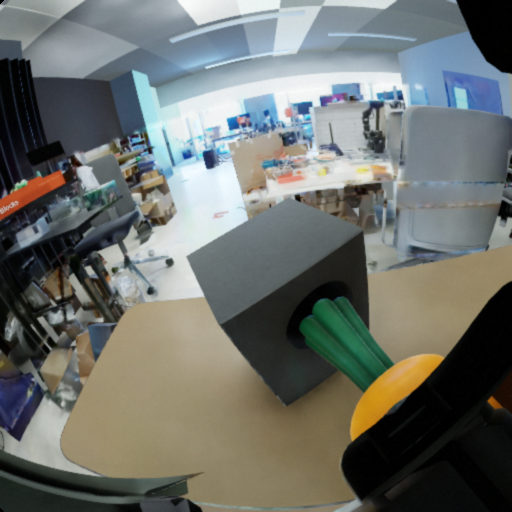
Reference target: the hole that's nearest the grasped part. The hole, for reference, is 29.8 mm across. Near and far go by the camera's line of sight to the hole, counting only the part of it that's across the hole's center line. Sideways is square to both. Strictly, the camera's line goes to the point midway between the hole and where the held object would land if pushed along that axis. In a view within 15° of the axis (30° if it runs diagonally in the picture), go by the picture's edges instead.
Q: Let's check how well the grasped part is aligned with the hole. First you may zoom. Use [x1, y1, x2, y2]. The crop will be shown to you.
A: [230, 250, 460, 480]
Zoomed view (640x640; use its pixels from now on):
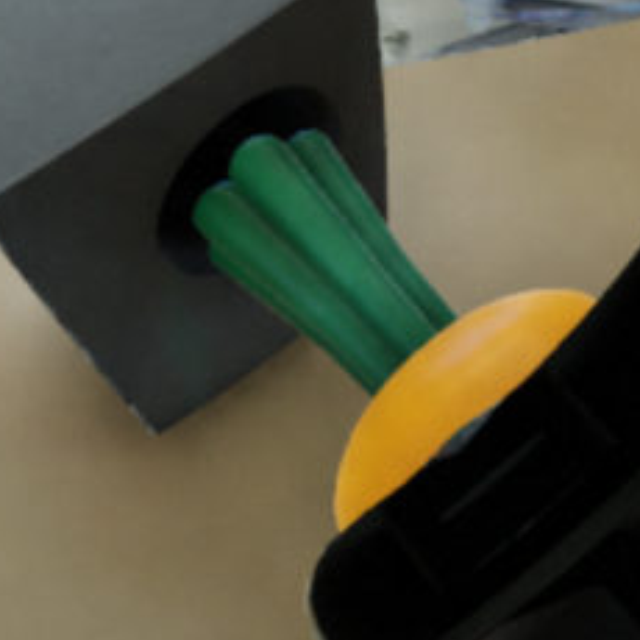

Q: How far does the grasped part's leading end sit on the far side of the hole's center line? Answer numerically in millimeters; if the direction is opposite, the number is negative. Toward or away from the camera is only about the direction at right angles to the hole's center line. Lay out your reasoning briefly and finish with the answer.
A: Leading end at [261, 192], hole at [256, 187]
Gap along the axis ≈ 3.2 mm
Pushed straight in, it lands at [245, 177]
Its miss has a component of 14.7 px towards the camera
Scale that way ≈ 4.39 px/mm
Offset = 14.7 / 4.39 = 3.3 mm
=> -3.3

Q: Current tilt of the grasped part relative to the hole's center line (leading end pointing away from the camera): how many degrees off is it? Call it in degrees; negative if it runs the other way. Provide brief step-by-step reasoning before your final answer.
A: If it were straight, the grasped part would be seen about 57° from end-on
It's seen about 50° from end-on
Its rear end leans 57 - 50 = 7° towards the camera, so its leading end points away from the camera
=> 7

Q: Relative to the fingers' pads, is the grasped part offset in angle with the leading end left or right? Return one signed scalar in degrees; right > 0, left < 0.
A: 1
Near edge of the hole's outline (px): [203, 137]
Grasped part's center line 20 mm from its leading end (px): [359, 297]
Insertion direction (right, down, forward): [-0.42, -0.40, 0.81]
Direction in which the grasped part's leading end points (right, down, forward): [-0.31, -0.36, 0.88]
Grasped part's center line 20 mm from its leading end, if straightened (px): [373, 296]
